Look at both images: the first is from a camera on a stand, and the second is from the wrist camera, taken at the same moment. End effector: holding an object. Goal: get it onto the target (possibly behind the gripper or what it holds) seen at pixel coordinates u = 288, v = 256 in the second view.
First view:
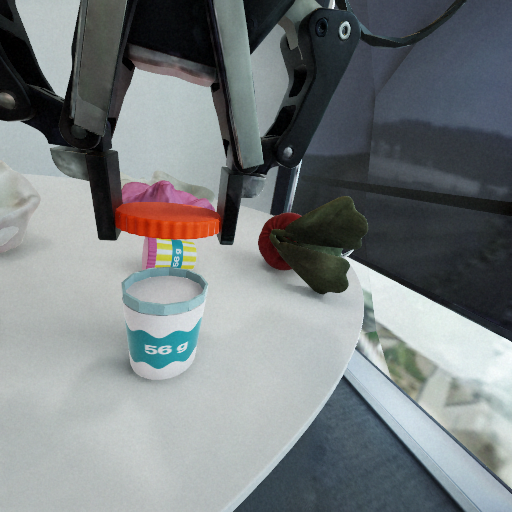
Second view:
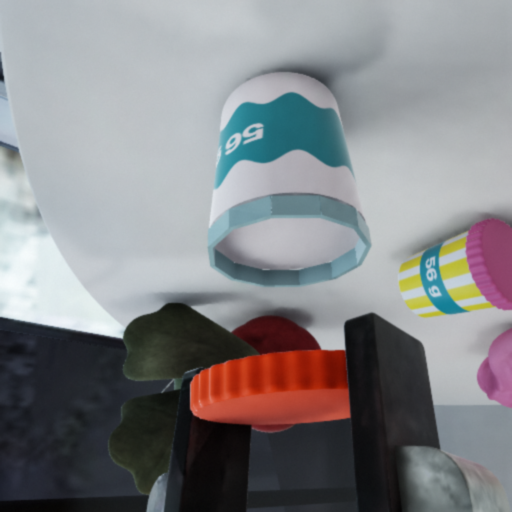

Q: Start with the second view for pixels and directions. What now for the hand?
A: Shift the object 1.0 mm to the near side. Then push it straight on.
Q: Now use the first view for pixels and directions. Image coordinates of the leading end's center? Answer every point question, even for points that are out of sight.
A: x=171, y=225
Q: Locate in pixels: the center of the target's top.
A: x=167, y=283
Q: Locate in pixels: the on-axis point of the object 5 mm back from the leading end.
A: x=171, y=216
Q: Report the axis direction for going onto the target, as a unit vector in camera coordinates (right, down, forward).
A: [-0.16, 0.93, 0.33]
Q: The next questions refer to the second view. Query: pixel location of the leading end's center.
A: x=294, y=377
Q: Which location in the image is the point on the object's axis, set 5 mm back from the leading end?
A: x=296, y=397
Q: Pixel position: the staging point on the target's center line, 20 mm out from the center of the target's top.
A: x=292, y=324
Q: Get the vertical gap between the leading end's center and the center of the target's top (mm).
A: 33.4
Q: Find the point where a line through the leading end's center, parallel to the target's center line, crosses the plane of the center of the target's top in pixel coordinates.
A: x=287, y=258
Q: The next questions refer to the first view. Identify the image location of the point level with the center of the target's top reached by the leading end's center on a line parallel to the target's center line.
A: x=168, y=282
